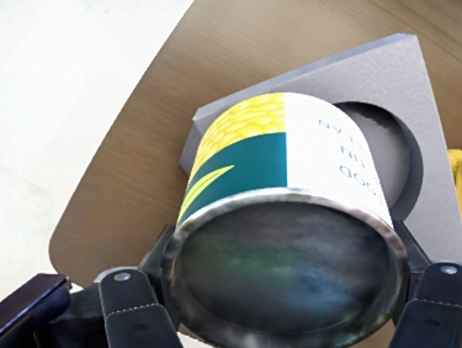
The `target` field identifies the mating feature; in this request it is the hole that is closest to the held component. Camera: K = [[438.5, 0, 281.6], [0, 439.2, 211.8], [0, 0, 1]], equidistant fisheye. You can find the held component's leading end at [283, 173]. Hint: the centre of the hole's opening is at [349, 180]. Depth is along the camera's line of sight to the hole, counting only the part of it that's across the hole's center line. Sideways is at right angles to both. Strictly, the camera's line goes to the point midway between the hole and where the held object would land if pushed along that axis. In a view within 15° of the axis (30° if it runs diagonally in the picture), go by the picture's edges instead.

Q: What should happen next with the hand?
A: Swing the held component's tail end 10° right and 12° towards the camera, pivoting on its leading end. Shift the held component 21.5 mm right and 18.8 mm away from the camera. Then push it straight in.

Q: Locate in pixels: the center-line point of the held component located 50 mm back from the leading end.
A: [284, 277]

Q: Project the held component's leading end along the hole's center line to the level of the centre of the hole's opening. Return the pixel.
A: [280, 162]

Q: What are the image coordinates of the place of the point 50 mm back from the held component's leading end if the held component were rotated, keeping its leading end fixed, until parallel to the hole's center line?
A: [299, 238]
